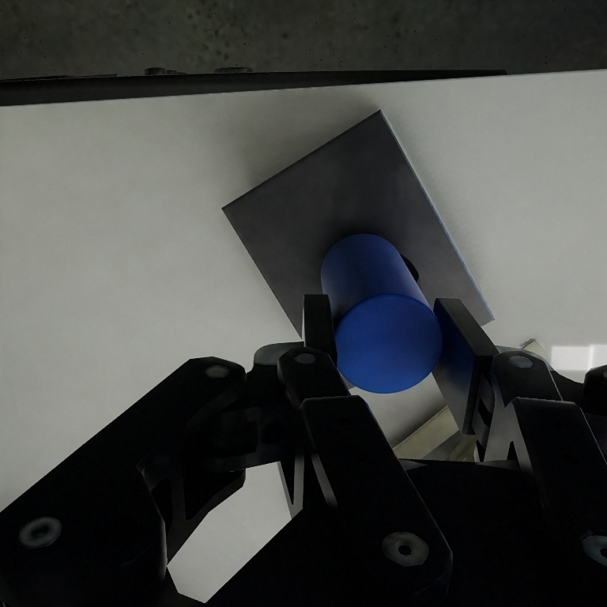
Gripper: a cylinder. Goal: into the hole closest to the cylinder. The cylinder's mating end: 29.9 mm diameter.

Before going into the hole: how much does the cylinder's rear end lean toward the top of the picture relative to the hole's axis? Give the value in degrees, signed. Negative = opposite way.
-5
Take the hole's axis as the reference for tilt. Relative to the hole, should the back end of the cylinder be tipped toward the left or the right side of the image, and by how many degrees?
Toward the left side, 11 degrees
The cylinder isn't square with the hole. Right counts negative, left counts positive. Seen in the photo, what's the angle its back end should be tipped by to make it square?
11°
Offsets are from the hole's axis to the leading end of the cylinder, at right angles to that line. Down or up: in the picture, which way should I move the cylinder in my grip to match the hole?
down
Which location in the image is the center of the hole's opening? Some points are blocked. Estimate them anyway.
[378, 289]
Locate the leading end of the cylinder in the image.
[362, 273]
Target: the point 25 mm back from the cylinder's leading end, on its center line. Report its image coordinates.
[370, 299]
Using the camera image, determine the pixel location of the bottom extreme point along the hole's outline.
[377, 329]
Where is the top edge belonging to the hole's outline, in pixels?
[380, 248]
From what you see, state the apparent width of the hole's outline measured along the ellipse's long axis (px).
84
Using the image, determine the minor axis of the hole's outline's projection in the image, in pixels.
80
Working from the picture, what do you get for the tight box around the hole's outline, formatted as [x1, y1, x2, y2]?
[337, 248, 421, 329]
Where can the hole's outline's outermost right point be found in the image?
[421, 291]
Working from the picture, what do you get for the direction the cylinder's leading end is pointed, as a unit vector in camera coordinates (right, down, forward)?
[-0.02, -0.38, 0.93]
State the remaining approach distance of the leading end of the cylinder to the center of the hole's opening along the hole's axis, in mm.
3.1 mm
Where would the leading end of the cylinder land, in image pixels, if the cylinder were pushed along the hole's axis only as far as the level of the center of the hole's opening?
[362, 271]
